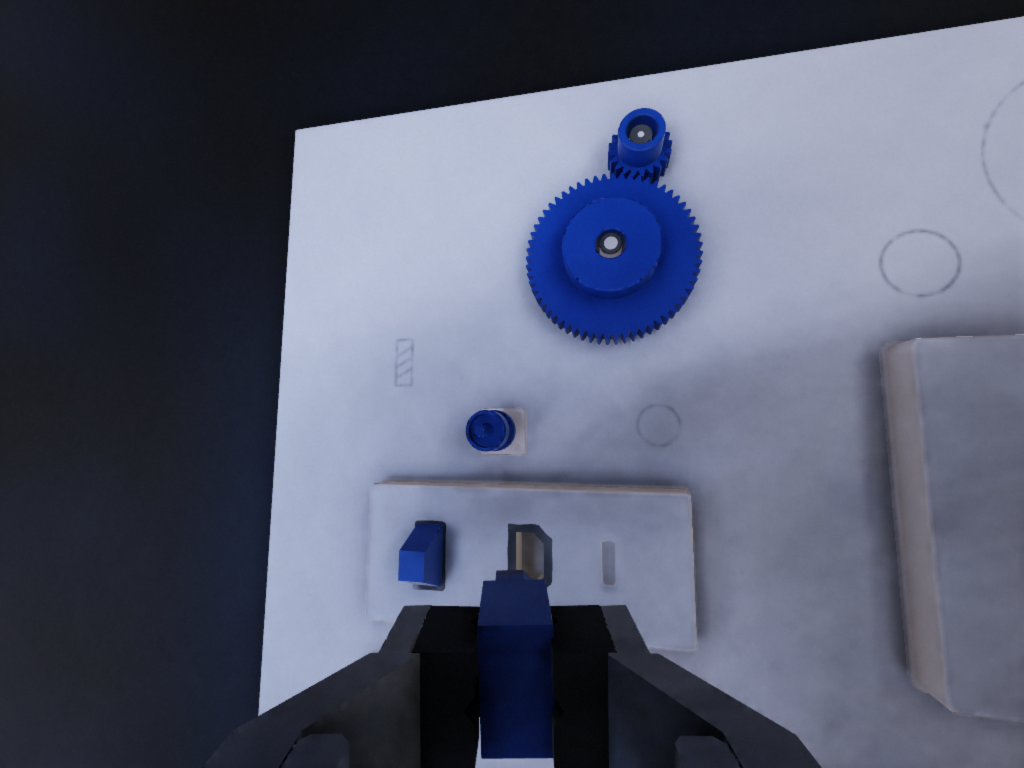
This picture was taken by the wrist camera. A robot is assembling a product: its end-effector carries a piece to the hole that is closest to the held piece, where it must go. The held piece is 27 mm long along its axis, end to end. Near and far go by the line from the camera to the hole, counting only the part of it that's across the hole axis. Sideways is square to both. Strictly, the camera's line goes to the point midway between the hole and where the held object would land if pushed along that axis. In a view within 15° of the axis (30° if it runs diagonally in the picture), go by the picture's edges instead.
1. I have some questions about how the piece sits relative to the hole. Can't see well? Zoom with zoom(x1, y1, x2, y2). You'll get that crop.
zoom(400, 480, 670, 750)
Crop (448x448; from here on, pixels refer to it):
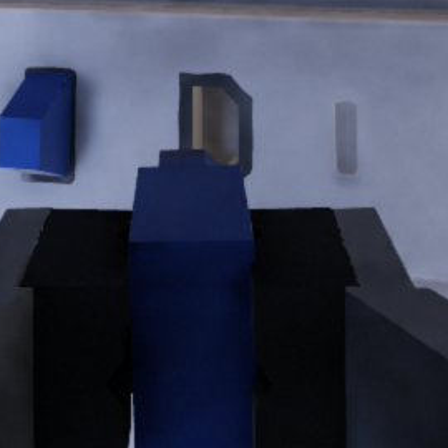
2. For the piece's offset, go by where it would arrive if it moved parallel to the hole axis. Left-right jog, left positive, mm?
3 mm
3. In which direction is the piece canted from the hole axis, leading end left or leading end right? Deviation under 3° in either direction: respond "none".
Left
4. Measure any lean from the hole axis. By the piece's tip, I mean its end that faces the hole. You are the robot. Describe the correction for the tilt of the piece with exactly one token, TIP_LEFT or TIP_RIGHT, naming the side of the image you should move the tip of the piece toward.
TIP_RIGHT
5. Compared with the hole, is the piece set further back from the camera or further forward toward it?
Further forward
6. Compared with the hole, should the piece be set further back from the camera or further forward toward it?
Further back
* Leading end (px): (192, 212)
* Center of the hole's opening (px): (214, 131)
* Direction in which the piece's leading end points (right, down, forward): [0.01, 0.01, 1.00]
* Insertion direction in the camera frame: [0.21, 0.11, 0.97]
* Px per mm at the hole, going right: 4.9
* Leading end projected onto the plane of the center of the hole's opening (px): (246, 104)
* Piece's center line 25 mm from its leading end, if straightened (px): (141, 309)
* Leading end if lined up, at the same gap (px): (141, 254)
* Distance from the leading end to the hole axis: 9 mm
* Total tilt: 13°
